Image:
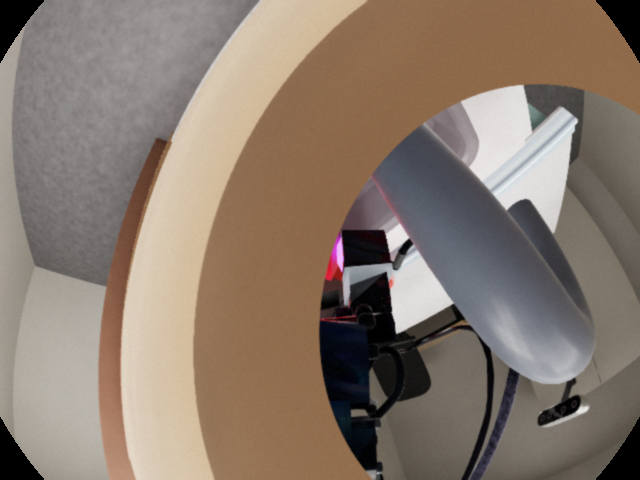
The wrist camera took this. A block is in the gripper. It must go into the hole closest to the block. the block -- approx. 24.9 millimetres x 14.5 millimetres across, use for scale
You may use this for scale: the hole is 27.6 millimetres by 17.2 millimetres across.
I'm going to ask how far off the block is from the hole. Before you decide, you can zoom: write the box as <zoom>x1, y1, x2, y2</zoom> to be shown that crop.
<zoom>280, 230, 380, 330</zoom>
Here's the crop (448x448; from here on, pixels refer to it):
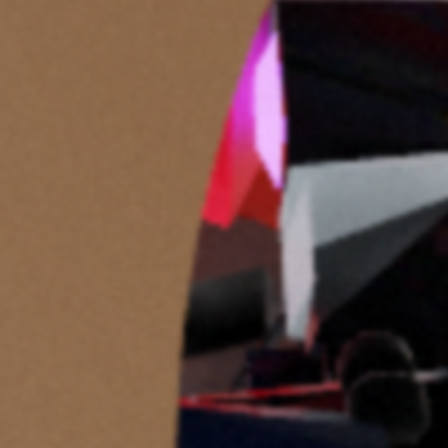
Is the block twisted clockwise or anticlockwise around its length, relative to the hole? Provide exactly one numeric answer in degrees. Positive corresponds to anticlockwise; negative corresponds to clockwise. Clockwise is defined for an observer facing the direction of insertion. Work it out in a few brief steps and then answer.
Across its leading end, its midline runs from (113,143) to (246,195)
Matched to the hole, that would run from (107,184) to (249,153)
So it's rolled about 38° clockwise
=> -38
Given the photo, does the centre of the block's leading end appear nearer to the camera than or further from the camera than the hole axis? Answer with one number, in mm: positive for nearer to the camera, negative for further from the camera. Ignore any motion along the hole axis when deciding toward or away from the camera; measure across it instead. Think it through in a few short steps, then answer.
Leading end at (178,169), hole at (216,313)
Gap along the axis ≈ 67.2 mm
Pushed straight in, it lands at (195,314)
Its miss has a component of 1.5 px further from the camera
Scale that way ≈ 4.15 px/mm
Offset = 1.5 / 4.15 = 0.4 mm
=> -0.4
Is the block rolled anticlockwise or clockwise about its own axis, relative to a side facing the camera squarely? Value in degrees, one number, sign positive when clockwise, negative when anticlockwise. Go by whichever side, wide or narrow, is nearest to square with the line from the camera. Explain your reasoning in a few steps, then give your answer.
Across its leading end, its midline runs from (113,143) to (246,195)
Square to the camera, that would run from (105,173) to (251,164)
So it's rolled about 28° clockwise
=> 28
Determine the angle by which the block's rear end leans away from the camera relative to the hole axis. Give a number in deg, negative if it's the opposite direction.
0
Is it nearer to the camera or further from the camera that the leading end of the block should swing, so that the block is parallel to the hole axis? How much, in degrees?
0°
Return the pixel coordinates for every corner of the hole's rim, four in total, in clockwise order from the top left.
(148,293), (266,265), (287,333), (165,363)
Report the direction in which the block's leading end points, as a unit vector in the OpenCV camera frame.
[0.03, 0.57, 0.82]
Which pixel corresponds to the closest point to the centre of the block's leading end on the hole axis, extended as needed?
(207,168)
